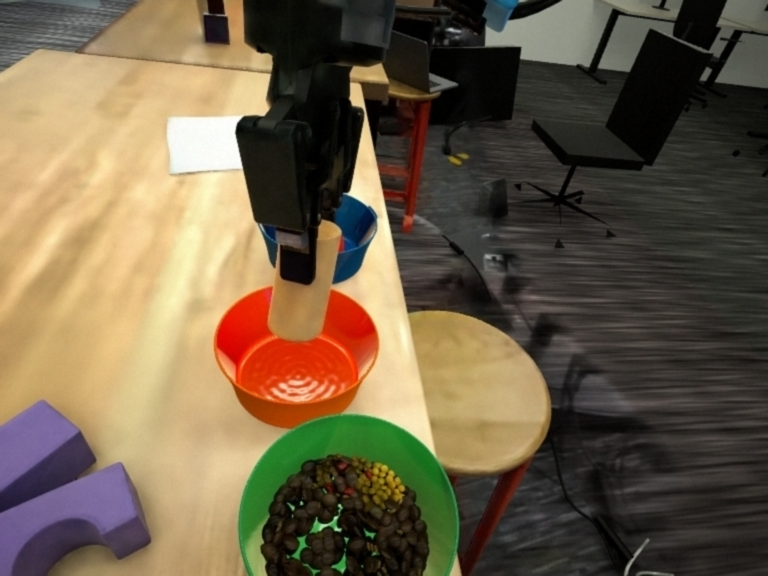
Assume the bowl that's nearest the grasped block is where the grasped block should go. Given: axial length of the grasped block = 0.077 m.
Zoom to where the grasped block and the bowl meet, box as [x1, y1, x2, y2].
[130, 200, 420, 490]
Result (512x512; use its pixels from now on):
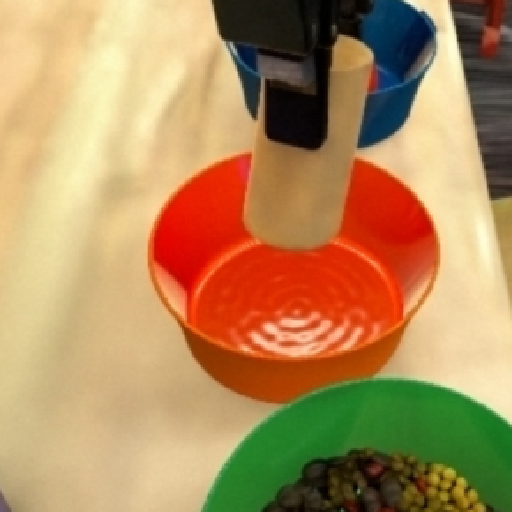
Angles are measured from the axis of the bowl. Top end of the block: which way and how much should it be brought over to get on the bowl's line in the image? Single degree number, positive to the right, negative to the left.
-6°
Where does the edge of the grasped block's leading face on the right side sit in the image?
(339, 227)
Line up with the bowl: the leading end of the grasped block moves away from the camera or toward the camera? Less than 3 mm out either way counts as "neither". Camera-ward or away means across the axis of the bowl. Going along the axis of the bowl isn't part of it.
Away
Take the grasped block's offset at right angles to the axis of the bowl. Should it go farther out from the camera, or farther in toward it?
Farther out from the camera, 8.0 mm.
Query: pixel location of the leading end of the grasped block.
(291, 222)
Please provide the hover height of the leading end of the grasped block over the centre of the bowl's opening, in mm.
18.7 mm
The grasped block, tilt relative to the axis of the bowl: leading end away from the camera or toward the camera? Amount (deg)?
Toward, 11 deg
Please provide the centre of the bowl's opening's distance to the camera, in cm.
35.2 cm
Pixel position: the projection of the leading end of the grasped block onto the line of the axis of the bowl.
(300, 208)
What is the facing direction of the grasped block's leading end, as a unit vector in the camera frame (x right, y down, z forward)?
[-0.22, 0.86, 0.47]
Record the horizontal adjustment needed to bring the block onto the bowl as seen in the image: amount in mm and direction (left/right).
3.2 mm right
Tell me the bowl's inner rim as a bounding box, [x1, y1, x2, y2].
[154, 149, 435, 356]
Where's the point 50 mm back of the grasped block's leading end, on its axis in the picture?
(308, 113)
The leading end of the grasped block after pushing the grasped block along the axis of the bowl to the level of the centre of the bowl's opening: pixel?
(291, 254)
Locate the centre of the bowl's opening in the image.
(299, 239)
